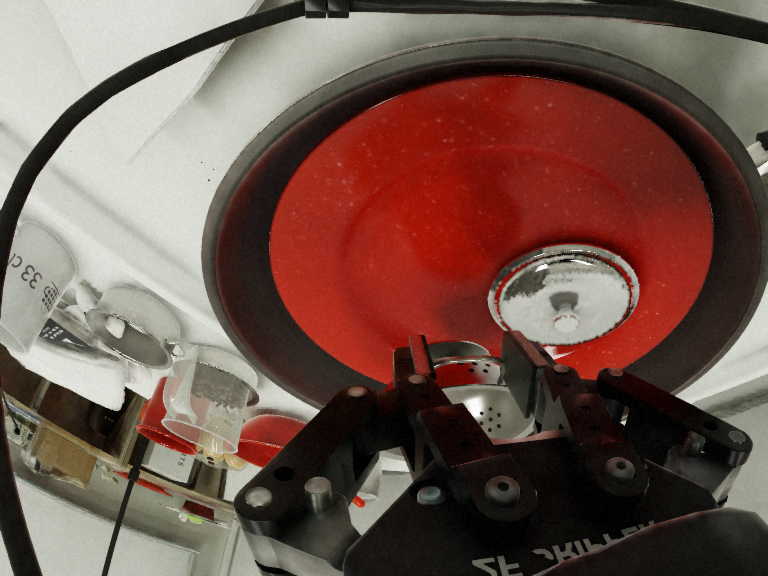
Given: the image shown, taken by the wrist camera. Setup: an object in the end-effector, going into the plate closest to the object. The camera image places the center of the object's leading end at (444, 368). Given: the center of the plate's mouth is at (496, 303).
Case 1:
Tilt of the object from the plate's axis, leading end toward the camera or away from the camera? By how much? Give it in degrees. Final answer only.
Away, 2 deg
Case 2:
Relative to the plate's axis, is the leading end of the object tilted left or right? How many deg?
Left, 9 deg
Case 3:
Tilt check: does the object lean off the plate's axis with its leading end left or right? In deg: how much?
Left, 9 deg
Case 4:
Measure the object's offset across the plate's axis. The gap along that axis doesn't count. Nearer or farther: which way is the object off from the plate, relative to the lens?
Farther
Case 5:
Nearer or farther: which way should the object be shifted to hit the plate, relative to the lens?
Nearer
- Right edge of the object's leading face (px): (491, 362)
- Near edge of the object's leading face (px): (441, 340)
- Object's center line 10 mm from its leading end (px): (446, 383)
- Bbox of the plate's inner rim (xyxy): [276, 84, 707, 398]
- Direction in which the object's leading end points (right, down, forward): [-0.02, -0.72, 0.69]
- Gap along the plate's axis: 26.7 mm
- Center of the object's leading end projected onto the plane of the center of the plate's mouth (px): (446, 330)
